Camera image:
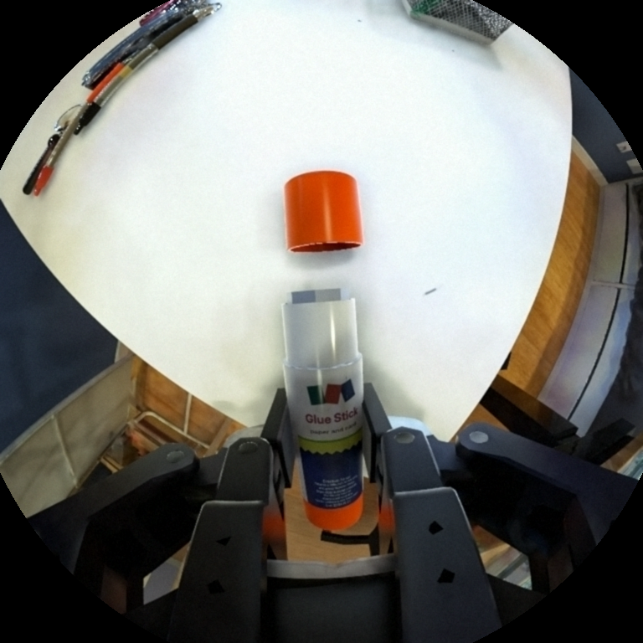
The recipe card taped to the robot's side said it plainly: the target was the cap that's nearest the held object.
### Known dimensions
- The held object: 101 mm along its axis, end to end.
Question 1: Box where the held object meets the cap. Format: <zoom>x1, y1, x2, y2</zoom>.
<zoom>130, 140, 490, 500</zoom>
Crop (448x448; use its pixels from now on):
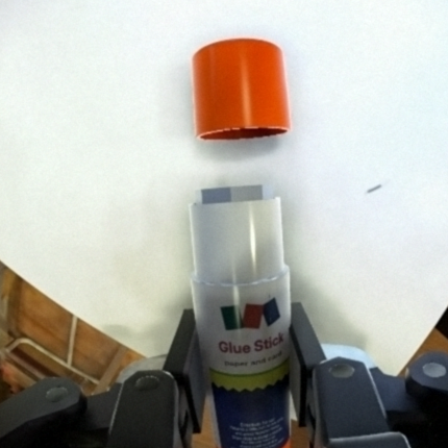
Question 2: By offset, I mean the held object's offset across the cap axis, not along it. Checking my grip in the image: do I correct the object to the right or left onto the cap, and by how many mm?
Right, 4.0 mm
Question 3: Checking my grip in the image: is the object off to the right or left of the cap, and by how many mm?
Left, 4.0 mm
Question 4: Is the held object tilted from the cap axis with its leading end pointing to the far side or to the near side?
far side
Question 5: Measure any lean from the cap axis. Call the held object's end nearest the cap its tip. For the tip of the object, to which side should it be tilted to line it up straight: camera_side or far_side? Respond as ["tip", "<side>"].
["tip", "camera_side"]
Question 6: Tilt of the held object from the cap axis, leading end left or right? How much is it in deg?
0 degrees
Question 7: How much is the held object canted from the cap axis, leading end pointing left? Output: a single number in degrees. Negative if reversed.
0
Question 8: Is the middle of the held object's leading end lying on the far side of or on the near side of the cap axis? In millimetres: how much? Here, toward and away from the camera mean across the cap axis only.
Unclear from this view: probably between 14.0 mm to the near side and 3.0 mm to the near side. A closer look or another angle would help.
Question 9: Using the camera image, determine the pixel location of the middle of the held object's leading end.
[233, 187]
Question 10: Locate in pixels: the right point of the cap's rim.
[287, 131]
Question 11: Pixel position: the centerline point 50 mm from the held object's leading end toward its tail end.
[245, 354]
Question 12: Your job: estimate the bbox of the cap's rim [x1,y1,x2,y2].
[199, 127, 288, 139]
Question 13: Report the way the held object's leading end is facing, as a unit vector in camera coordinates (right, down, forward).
[-0.07, -0.99, -0.11]
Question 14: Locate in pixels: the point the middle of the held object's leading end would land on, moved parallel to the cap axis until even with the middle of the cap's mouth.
[229, 132]
